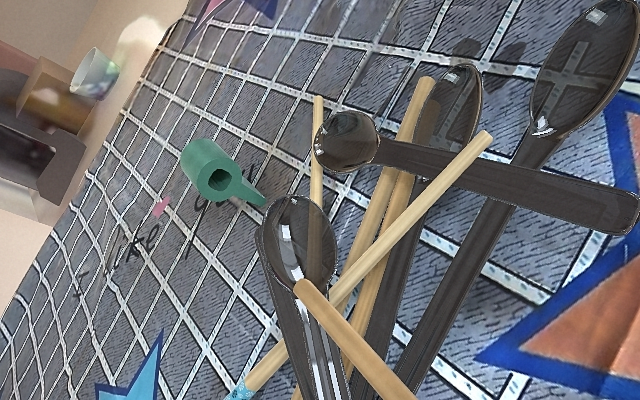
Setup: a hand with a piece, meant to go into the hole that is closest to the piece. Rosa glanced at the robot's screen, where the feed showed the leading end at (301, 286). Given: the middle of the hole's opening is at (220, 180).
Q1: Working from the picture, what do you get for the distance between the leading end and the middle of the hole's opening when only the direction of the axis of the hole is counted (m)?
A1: 0.1206 m

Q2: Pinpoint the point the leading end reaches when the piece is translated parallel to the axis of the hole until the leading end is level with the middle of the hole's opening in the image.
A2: (210, 178)

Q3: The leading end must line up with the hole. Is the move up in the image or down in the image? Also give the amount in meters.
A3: down, 0.0023 m

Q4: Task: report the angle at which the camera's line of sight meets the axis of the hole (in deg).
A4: 28°

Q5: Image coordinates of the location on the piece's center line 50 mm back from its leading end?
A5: (362, 356)

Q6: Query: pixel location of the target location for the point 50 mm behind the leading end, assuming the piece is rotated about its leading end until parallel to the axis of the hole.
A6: (366, 363)

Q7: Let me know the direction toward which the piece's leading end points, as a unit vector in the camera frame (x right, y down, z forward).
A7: [-0.43, -0.33, 0.84]

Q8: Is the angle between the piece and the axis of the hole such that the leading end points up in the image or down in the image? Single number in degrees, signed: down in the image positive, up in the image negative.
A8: +4

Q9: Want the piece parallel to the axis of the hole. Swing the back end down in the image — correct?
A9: yes

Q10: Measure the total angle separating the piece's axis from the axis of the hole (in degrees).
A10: 5°
